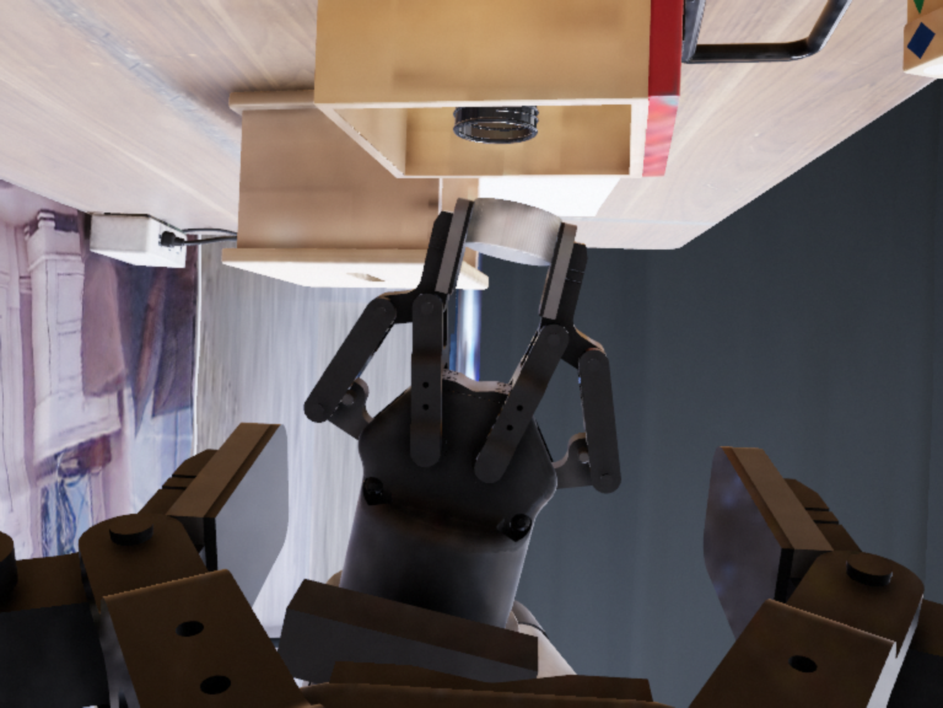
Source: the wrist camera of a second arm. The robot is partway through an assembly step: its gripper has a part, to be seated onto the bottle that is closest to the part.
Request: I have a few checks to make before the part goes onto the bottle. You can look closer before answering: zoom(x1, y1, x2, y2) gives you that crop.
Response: zoom(390, 120, 590, 320)
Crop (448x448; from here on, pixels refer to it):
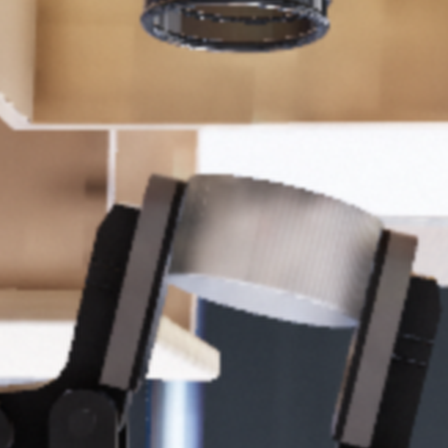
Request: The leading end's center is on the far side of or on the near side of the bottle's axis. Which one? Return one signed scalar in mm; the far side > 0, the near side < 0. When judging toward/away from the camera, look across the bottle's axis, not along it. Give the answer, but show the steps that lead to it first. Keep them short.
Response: Leading end at (285, 202), bottle at (234, 29)
Gap along the axis ≈ 25.5 mm
Pushed straight on, it lands at (290, 62)
Its miss has a component of 30.7 px to the far side
Scale that way ≈ 1.47 px/mm
Offset = 30.7 / 1.47 = 20.9 mm
Answer: 20.9
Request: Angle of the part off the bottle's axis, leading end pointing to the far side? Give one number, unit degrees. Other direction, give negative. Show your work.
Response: If it were straight, the part would be seen about 80° from end-on
It's seen about 80° from end-on
Its rear end leans 80 - 80 = 0°
Answer: 0
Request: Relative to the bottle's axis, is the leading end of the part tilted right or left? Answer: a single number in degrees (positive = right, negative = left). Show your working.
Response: Leading end at (285, 202)
10 mm back along its center line: (272, 256)
If it were straight, that would be at (283, 258)
The difference has a component of 11.1 px left
At about 5.51 px/mm, that's 11.1 / 5.51 = 2.0 mm
Its rear end leans asin(2.0 / 10) = 12° that way, so its leading end points right
Answer: 12
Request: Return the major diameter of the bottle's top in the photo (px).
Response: 191
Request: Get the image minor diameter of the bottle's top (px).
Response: 51
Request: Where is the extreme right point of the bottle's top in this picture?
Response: (330, 32)
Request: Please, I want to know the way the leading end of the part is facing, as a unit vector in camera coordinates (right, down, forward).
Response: [0.23, -0.97, 0.01]
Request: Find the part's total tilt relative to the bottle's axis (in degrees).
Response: 12
